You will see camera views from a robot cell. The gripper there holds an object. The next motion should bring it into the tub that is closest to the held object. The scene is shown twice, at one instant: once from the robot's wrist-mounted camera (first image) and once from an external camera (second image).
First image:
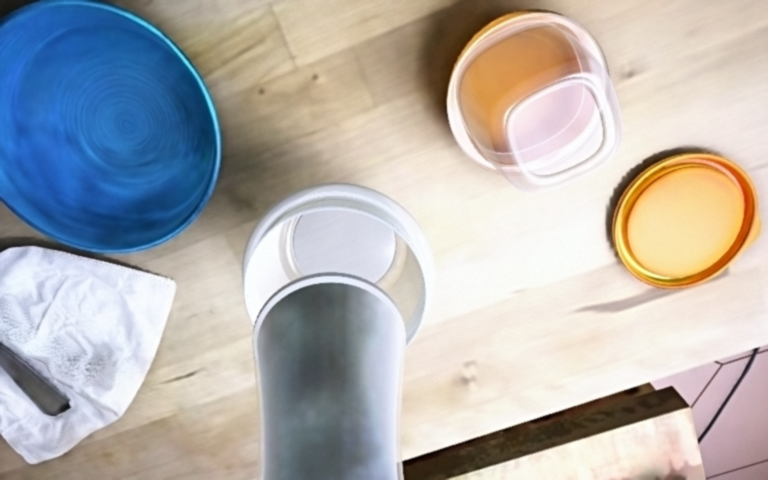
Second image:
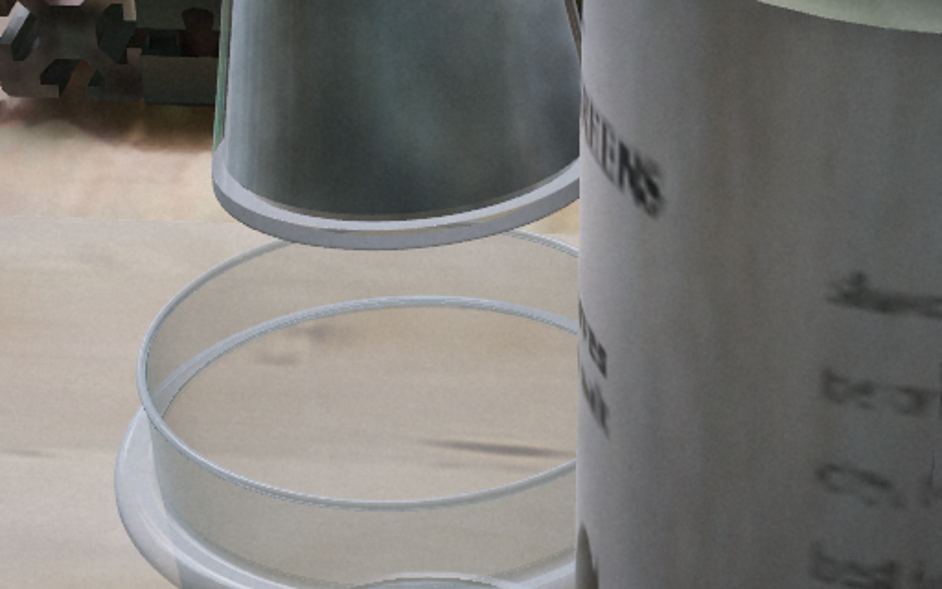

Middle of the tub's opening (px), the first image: (335, 296)
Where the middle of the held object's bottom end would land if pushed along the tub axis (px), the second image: (418, 336)
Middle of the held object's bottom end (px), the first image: (330, 339)
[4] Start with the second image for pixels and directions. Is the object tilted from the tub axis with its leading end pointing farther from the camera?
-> No
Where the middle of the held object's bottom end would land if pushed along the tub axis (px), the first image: (335, 305)
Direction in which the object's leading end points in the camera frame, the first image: [-0.10, -0.38, 0.92]
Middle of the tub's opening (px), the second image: (404, 350)
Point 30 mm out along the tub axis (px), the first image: (330, 328)
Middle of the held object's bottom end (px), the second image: (411, 166)
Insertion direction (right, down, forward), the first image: [-0.01, -0.34, 0.94]
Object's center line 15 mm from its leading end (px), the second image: (403, 77)
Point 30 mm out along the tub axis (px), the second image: (396, 185)
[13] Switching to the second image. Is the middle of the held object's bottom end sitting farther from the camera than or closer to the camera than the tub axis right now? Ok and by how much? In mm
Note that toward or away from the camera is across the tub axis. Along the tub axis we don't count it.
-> 4.0 mm farther
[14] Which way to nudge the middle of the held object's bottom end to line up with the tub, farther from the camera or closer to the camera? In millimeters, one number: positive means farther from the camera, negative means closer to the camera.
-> -4.0
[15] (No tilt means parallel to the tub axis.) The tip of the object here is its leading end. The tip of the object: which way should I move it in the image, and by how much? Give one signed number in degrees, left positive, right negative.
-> 3°
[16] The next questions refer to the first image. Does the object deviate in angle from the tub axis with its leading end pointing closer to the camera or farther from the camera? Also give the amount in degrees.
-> 2° closer
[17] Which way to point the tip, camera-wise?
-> Away from the camera.
